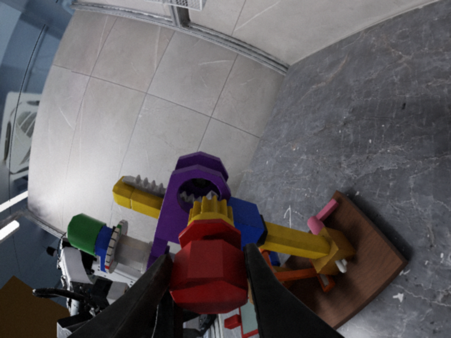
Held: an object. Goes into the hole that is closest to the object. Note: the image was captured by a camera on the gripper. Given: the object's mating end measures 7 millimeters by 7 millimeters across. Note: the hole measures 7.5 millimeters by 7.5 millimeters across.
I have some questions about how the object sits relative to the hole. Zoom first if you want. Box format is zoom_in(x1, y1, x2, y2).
zoom_in(140, 130, 240, 230)
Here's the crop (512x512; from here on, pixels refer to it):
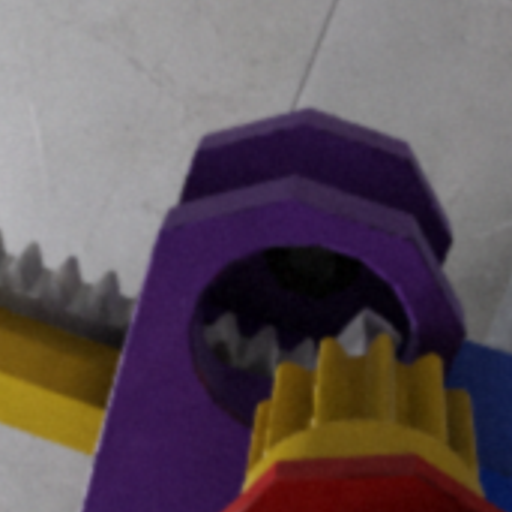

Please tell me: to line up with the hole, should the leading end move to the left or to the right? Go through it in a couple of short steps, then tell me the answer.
Leading end at (368, 325), hole at (314, 252)
Gap along the axis ≈ 13.6 mm
Pushed straight in, it lands at (368, 281)
Its miss has a component of 55.6 px to the right
Scale that way ≈ 6.55 px/mm
Offset = 55.6 / 6.55 = 8.5 mm
Answer: left

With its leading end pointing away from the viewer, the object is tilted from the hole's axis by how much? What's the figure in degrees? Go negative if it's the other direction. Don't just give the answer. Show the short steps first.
If it were straight, the object would be seen about 30° from end-on
It's seen about 32° from end-on
Its back end leans 32 - 30 = 2° away from the viewer, so its leading end points toward the viewer
Answer: -2

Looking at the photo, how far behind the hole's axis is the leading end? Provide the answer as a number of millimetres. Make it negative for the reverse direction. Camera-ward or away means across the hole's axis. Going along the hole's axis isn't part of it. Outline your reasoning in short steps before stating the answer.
Leading end at (368, 325), hole at (314, 252)
Gap along the axis ≈ 13.6 mm
Pushed straight in, it lands at (368, 281)
Its miss has a component of 25.4 px away from the viewer
Scale that way ≈ 5.89 px/mm
Offset = 25.4 / 5.89 = 4.3 mm
Answer: 4.3

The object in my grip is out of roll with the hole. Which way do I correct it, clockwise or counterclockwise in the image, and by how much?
Counterclockwise, by 19°.

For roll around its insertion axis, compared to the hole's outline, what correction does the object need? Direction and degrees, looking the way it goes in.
Counterclockwise 19°
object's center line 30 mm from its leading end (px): (364, 460)
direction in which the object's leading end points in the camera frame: [-0.04, -0.43, 0.90]
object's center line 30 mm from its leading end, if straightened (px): (368, 451)
